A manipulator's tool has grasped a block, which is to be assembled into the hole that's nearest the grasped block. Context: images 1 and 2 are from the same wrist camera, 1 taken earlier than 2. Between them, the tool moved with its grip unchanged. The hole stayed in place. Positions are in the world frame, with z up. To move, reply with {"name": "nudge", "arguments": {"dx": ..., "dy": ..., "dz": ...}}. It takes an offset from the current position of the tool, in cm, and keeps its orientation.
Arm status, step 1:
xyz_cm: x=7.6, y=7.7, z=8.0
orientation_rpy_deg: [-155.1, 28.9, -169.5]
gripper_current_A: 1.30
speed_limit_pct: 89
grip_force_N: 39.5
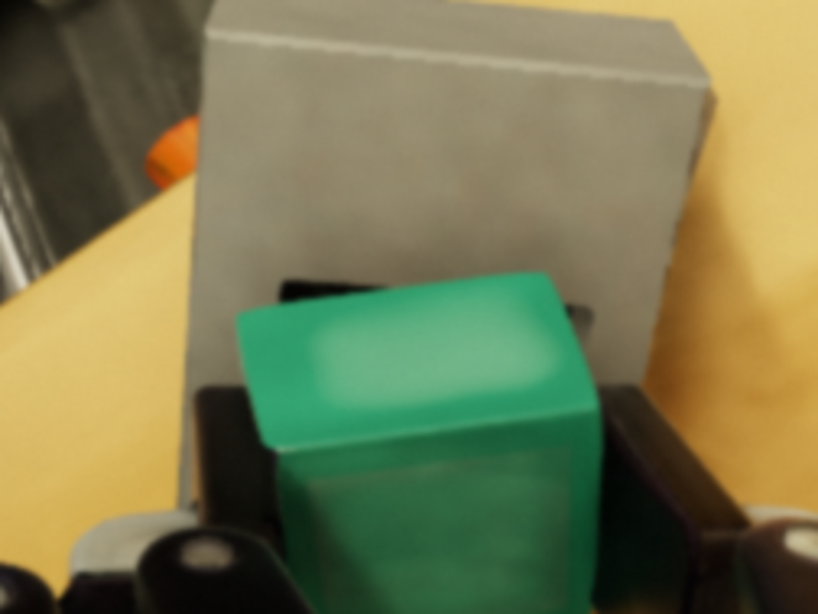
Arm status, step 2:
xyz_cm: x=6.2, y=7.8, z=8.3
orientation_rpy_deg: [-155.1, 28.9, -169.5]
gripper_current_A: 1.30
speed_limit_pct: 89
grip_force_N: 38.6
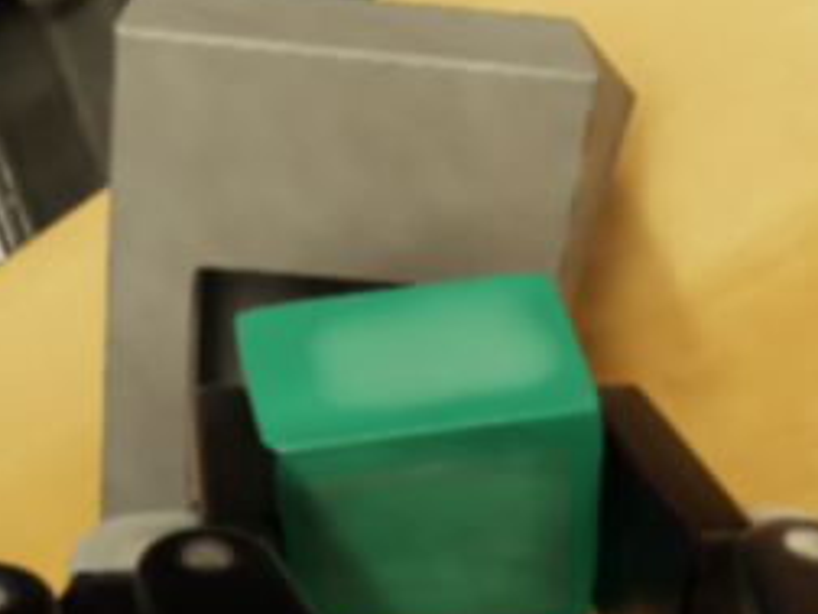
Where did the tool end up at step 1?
x=7.6, y=7.7, z=8.0
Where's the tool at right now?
x=6.2, y=7.8, z=8.3
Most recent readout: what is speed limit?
89%
